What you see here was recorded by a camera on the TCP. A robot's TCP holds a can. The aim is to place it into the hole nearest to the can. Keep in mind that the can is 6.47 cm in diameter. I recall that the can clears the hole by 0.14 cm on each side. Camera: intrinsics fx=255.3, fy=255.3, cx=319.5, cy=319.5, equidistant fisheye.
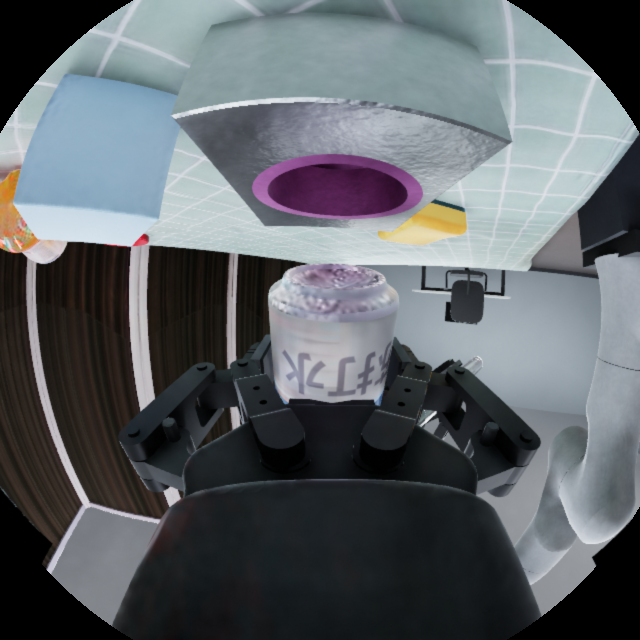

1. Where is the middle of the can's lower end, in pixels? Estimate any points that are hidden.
(334, 273)
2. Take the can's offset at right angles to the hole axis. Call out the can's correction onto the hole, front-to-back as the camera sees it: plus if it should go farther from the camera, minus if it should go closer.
-3.7 mm
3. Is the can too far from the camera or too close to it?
Too far from the camera, by 3.7 mm.
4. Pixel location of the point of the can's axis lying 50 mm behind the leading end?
(330, 360)
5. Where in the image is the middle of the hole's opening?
(337, 196)
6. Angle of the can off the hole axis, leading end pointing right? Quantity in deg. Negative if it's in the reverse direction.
0
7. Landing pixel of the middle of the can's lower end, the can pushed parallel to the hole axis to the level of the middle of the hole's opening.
(337, 198)
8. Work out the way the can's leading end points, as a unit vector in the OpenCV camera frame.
[0.02, -0.91, -0.42]
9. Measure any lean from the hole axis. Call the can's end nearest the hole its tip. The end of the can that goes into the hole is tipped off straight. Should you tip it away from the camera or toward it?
away
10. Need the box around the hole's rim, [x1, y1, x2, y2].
[267, 163, 407, 215]
